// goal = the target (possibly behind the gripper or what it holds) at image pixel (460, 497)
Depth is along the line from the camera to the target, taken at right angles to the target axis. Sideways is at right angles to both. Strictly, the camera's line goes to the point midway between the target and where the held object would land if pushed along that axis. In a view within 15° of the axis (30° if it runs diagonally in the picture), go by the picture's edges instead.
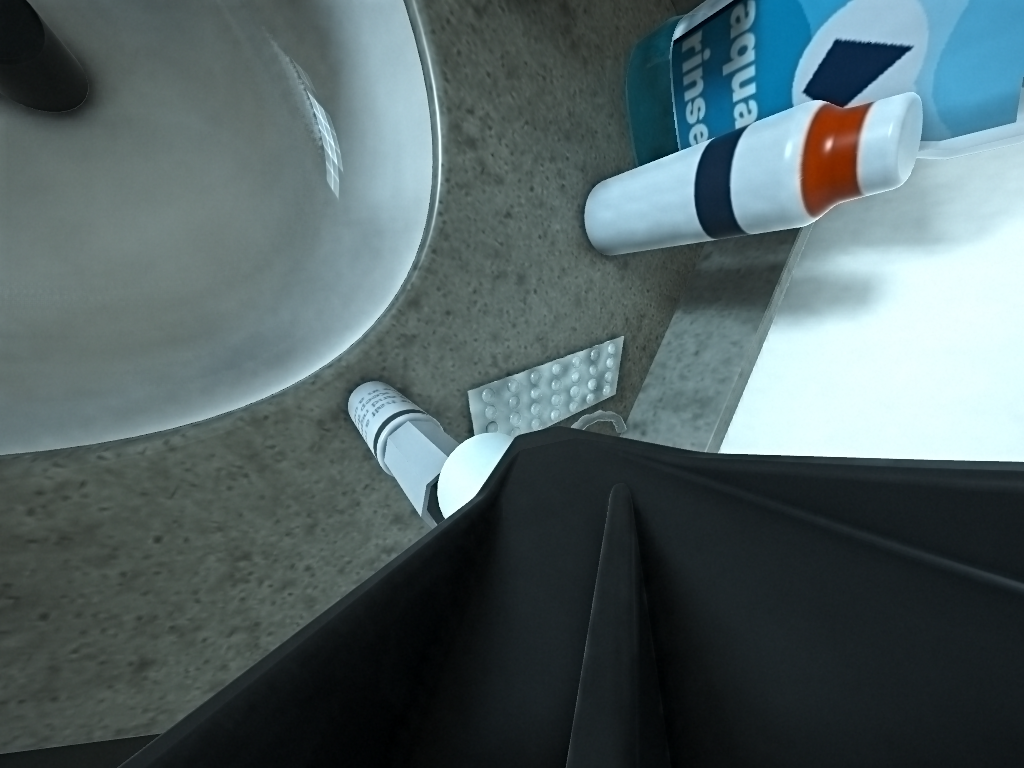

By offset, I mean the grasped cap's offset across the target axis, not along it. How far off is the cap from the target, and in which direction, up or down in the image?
8.2 mm up
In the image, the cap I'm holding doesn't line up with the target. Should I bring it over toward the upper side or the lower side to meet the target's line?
lower
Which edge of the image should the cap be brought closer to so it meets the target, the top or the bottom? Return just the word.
bottom
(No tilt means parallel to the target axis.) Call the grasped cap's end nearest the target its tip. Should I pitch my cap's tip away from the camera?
No.
